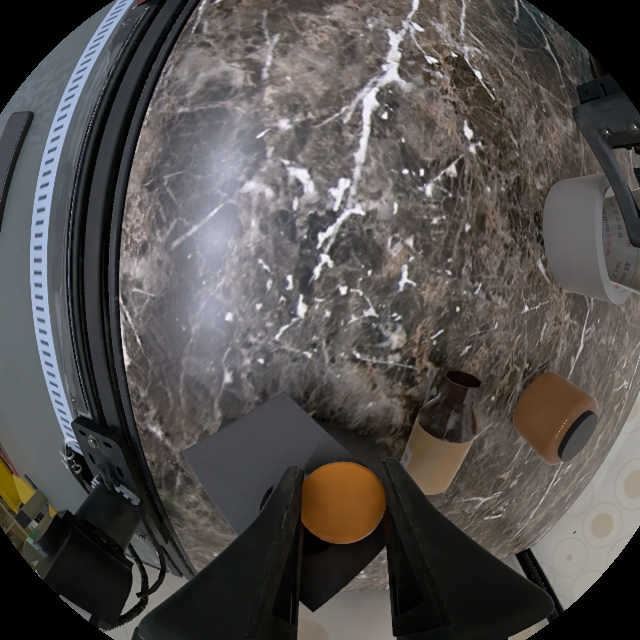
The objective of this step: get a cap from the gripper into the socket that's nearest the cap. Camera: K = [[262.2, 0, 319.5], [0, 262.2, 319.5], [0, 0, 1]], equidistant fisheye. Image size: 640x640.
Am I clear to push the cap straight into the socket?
Not yet. Tilt the cap's back end 11.8° right, pivoting on its leading end. Move the cap 15.2 mm left and 2.5 mm down in the image. Then slide it straight in.
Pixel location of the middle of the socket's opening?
[304, 513]
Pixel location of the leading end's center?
[342, 506]
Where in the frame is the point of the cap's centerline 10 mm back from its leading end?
[341, 501]
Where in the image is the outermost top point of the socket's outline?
[305, 474]
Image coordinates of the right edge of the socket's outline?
[349, 513]
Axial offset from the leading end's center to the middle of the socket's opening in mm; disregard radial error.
Unclear from nearly end-on: about 0 to 8 mm. A look from the side would help.
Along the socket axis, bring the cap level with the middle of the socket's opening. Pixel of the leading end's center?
[341, 508]
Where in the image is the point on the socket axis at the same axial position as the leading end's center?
[304, 511]
